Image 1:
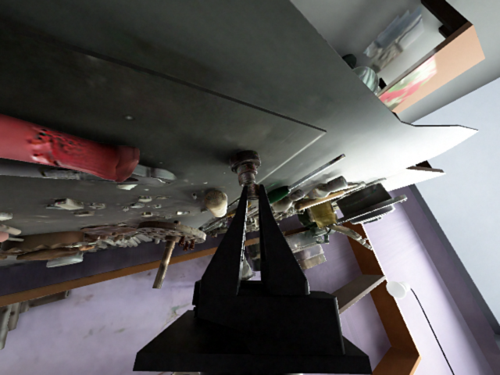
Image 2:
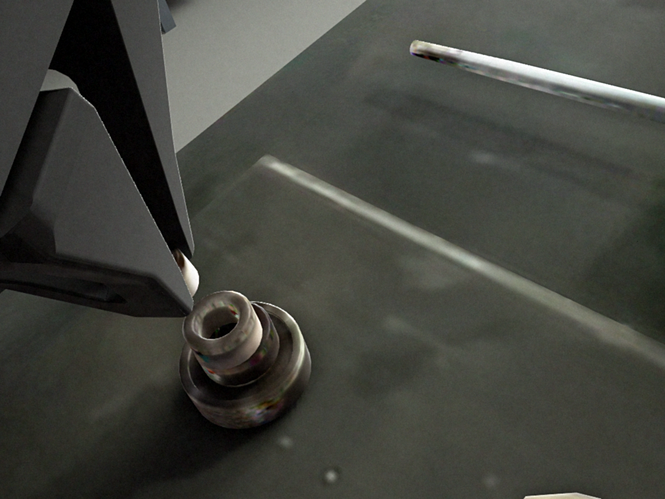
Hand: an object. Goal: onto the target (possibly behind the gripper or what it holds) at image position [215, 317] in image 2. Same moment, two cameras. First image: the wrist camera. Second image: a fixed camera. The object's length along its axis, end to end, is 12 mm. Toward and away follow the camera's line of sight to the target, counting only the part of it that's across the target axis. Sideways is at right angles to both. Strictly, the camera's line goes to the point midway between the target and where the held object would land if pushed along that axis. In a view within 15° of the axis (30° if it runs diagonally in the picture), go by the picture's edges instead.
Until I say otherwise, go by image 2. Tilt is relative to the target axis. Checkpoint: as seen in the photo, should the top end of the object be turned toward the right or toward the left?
right
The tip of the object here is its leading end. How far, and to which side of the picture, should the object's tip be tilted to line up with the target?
7.6° to the left
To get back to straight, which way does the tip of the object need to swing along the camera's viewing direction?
Toward the camera
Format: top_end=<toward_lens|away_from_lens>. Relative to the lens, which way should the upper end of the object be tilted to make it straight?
top_end=away_from_lens
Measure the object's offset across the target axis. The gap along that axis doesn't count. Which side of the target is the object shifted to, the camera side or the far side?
The far side, 9 mm.
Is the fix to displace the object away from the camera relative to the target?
No
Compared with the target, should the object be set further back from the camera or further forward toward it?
Further forward
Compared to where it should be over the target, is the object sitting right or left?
left
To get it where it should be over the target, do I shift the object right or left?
right
